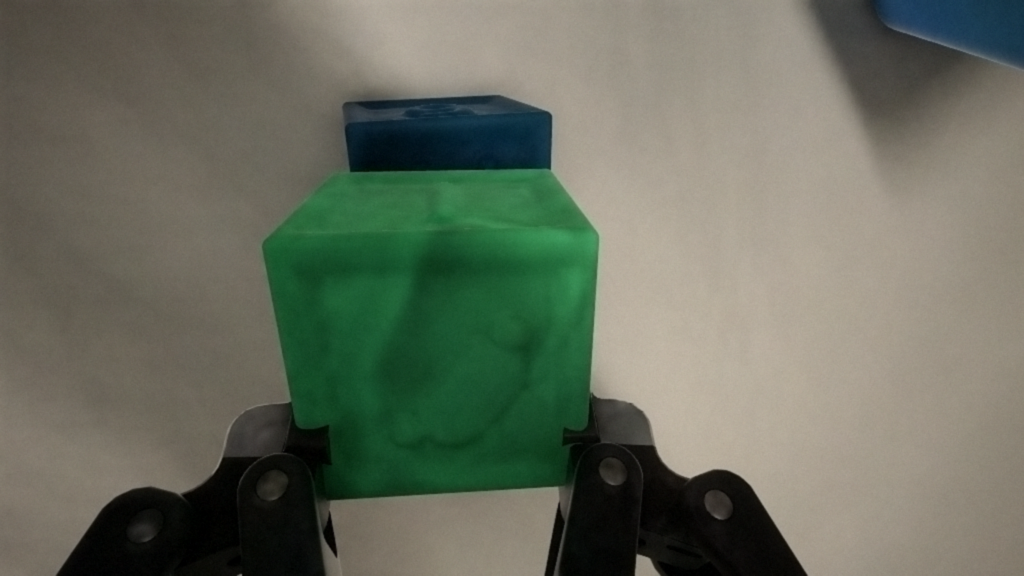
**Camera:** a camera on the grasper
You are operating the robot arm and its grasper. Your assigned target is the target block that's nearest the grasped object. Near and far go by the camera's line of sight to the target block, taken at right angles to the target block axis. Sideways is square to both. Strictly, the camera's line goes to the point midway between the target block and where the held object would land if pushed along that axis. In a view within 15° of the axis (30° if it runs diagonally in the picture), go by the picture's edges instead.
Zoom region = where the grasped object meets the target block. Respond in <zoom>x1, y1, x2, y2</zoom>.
<zoom>150, 10, 580, 440</zoom>
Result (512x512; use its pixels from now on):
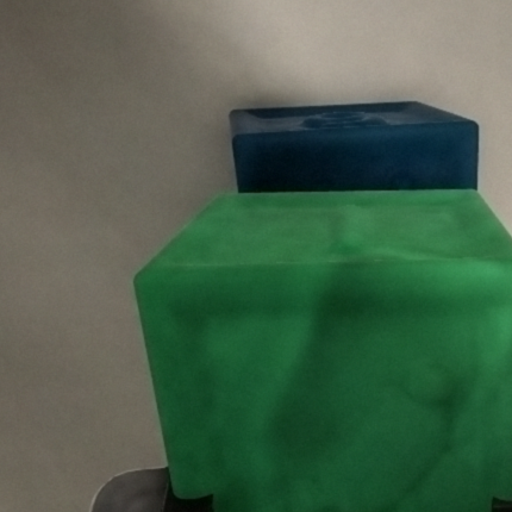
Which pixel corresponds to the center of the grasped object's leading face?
(355, 310)
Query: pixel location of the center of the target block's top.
(368, 249)
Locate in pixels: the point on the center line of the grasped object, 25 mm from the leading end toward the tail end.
(352, 359)
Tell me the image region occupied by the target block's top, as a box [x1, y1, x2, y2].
[229, 121, 481, 368]
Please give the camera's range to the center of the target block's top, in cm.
15.7 cm
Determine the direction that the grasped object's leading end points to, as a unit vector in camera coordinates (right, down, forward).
[-0.08, -0.40, 0.91]
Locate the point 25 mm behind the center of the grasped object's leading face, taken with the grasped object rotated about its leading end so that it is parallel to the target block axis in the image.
(378, 359)
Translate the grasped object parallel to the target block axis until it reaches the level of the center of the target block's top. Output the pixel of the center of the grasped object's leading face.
(346, 292)
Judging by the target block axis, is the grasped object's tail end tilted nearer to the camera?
Yes
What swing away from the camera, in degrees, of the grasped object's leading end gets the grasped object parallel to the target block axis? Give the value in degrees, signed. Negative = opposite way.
-6
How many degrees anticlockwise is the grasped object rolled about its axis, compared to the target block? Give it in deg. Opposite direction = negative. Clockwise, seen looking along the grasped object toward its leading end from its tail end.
-1
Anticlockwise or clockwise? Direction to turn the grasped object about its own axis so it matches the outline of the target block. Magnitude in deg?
1 degree anticlockwise
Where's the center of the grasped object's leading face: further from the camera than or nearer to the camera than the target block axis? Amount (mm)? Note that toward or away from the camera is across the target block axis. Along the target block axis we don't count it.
7.0 mm further
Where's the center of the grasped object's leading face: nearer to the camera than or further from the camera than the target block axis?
Further
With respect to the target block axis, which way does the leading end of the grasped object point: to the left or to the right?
Right
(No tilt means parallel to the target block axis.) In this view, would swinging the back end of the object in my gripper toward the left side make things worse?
Yes
